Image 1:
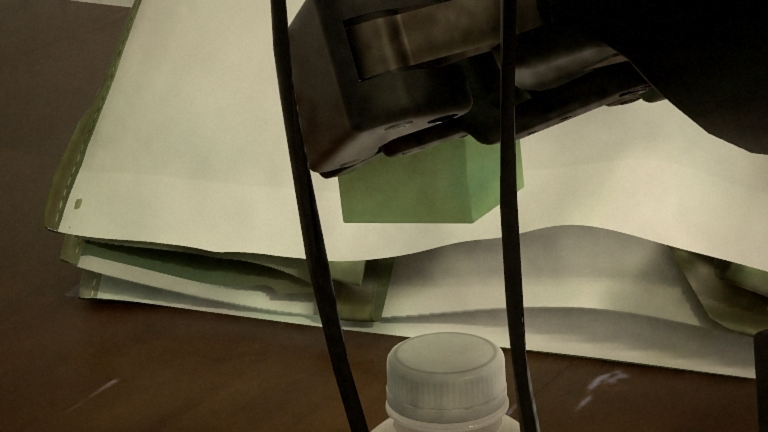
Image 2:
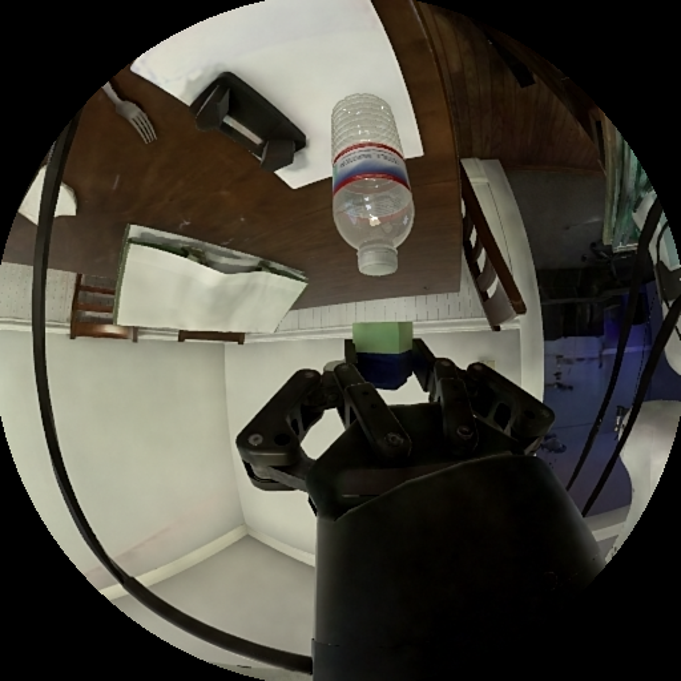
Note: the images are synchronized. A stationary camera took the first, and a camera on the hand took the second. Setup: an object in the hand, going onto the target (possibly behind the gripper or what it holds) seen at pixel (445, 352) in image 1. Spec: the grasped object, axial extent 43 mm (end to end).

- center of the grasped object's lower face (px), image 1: [435, 205]
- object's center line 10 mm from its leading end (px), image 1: [430, 162]
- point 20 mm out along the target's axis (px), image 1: [443, 273]
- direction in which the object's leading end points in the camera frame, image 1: [0.11, 0.96, 0.24]
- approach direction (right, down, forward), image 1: [0.04, 0.94, 0.34]
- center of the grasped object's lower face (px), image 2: [384, 322]
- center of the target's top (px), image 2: [378, 270]
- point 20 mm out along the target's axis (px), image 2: [379, 297]
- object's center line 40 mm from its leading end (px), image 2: [384, 380]
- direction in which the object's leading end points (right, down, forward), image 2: [-0.03, -1.00, -0.07]
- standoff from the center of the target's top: 37.4 mm
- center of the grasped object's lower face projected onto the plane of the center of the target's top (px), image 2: [381, 269]
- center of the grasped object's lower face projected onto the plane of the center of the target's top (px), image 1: [439, 355]
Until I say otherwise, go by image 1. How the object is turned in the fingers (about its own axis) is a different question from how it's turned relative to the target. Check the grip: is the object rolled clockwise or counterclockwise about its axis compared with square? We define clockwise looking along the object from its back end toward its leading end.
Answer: counterclockwise
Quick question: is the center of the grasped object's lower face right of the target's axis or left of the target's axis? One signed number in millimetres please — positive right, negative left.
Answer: -1.3
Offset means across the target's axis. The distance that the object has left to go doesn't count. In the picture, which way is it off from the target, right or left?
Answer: left
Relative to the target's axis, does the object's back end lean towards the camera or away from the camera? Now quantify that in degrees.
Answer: away, 6 degrees
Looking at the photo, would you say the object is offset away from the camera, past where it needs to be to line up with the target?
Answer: No
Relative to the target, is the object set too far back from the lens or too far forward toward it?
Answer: Too far forward toward the lens, 1.7 mm.
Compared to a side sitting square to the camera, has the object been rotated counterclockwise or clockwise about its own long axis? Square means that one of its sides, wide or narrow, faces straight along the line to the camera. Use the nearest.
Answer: clockwise
